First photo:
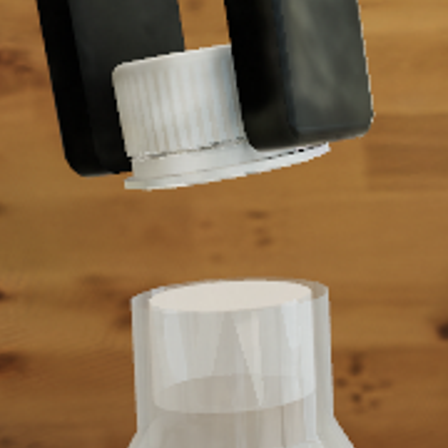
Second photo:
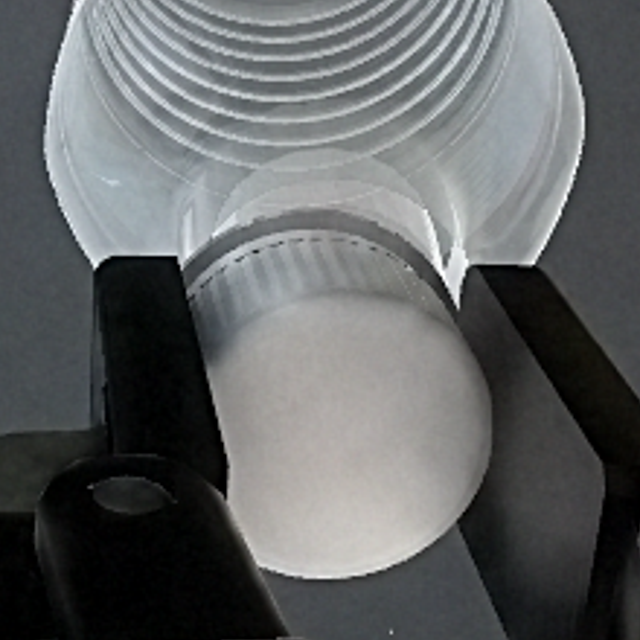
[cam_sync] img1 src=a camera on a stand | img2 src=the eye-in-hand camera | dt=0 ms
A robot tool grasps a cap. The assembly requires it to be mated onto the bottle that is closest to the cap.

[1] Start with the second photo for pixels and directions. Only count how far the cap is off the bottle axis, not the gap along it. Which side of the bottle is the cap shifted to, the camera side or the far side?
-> The camera side, 5 mm.

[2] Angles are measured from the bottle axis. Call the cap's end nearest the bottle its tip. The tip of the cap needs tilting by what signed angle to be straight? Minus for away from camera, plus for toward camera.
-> +2°

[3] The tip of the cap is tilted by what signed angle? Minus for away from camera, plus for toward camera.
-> -2°
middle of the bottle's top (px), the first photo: [230, 294]
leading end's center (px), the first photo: [229, 171]
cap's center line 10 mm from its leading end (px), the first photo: [215, 97]
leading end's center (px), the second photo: [300, 355]
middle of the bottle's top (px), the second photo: [329, 310]
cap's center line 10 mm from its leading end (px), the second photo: [321, 406]
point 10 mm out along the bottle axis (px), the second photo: [335, 360]
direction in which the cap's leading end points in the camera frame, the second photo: [0.00, -0.31, 0.95]
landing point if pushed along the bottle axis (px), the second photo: [293, 269]
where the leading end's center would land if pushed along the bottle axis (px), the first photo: [234, 301]
